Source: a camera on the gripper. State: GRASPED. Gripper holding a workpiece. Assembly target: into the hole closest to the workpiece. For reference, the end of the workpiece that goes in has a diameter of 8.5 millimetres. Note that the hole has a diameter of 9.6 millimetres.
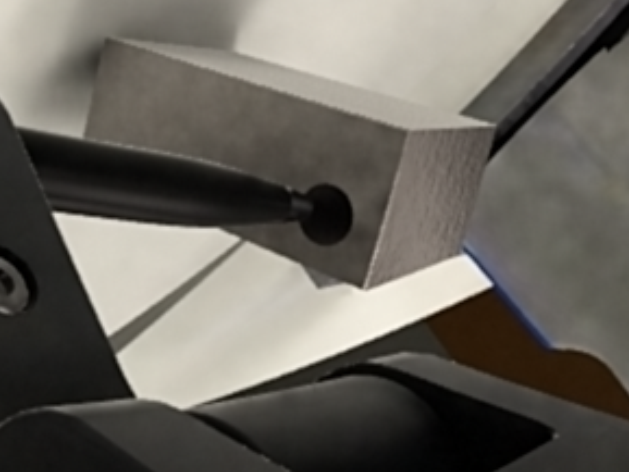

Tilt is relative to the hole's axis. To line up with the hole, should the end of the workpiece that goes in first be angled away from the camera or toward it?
away
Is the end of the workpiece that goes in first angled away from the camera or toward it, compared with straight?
toward
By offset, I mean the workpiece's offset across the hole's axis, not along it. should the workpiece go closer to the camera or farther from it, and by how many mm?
farther from the camera, 3 mm
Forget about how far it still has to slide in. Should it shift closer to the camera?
No
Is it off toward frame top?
Yes
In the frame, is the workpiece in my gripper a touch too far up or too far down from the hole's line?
up
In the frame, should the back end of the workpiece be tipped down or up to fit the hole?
down
